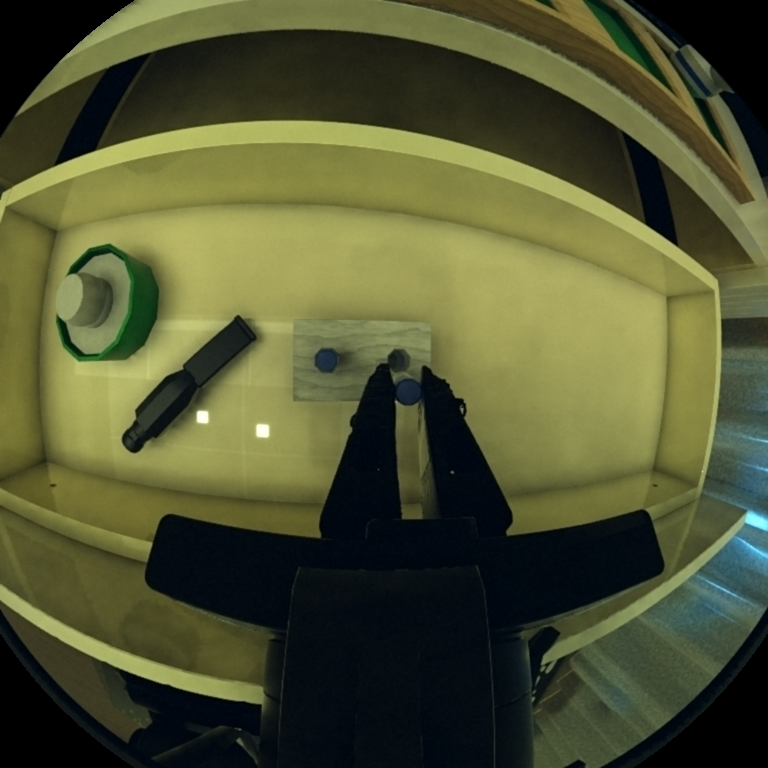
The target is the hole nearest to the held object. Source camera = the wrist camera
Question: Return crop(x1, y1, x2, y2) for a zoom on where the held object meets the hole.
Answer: crop(360, 340, 460, 440)
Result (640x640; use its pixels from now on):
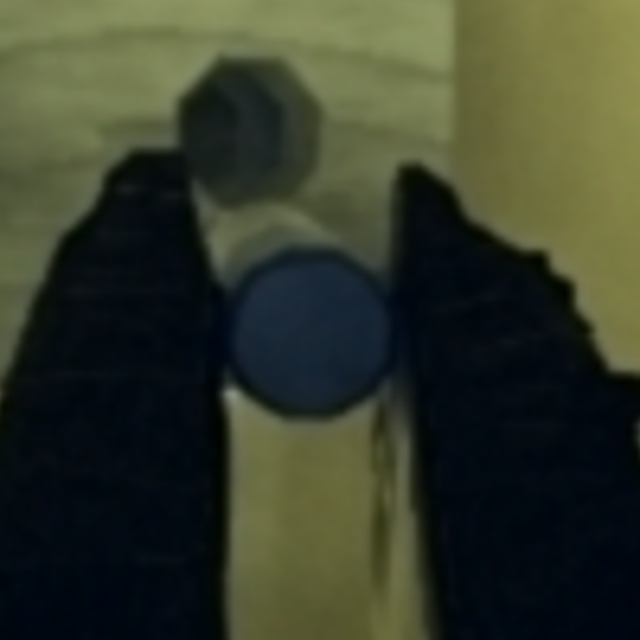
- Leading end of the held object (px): [264, 265]
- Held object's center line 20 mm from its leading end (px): [281, 291]
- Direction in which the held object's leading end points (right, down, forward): [0.00, -0.08, 1.00]
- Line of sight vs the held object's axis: 5°
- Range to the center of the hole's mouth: 14.1 cm
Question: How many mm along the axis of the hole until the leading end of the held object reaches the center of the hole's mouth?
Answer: Can't tell exactly when looking along the axis: roughly 0 to 4 mm. A look from the side would settle it.
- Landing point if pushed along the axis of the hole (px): [260, 264]
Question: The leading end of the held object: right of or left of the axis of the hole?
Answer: Right
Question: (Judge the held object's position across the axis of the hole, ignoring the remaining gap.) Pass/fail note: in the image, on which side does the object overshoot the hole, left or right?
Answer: Right
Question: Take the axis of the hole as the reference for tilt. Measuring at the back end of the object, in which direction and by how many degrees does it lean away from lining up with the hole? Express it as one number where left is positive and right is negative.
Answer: +10°
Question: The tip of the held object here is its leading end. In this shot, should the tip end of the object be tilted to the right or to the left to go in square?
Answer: It should be tilted to the left.
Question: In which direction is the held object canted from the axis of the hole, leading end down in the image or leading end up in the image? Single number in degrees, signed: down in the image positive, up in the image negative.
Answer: 0
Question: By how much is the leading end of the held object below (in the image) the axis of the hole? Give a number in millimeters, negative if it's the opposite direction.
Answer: 9.1
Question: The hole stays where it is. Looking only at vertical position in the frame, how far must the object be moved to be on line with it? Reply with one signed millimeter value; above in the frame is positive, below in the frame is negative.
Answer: +9.1 mm
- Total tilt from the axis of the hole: 10°
